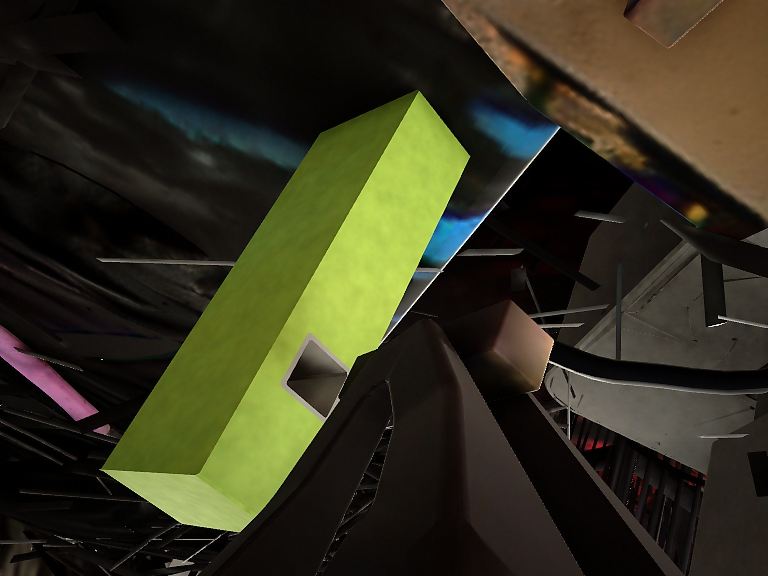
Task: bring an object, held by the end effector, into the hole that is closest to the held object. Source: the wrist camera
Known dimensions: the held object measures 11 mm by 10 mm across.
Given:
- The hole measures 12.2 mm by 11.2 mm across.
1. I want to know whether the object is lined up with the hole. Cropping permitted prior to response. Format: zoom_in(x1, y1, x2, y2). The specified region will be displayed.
zoom_in(190, 216, 550, 576)
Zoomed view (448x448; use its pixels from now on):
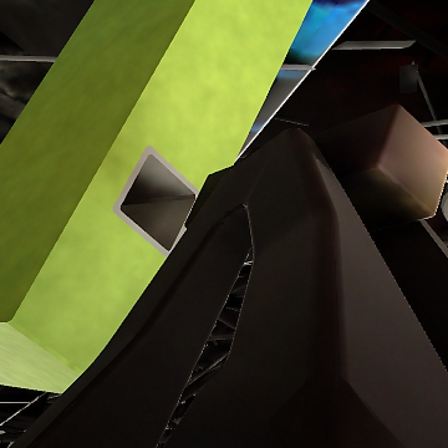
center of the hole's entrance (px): (159, 202)
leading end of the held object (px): (220, 220)
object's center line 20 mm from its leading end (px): (307, 193)
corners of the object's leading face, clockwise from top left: (207, 173), (257, 214), (234, 267), (181, 226)
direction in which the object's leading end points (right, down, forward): [-0.61, 0.29, 0.74]
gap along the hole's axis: 13.9 mm
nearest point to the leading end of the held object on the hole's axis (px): (217, 197)
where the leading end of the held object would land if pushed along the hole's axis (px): (162, 223)
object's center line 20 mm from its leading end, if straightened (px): (319, 213)
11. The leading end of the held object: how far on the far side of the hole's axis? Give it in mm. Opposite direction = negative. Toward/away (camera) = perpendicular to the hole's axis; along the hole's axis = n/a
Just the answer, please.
0.3
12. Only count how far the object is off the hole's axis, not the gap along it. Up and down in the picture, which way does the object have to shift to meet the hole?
Up
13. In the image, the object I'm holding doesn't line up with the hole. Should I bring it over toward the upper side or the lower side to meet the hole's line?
upper
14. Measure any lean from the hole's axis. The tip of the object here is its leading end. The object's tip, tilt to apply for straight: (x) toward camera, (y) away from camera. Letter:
x
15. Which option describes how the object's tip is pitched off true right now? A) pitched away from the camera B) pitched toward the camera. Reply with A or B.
A
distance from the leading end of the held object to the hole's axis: 3.5 mm
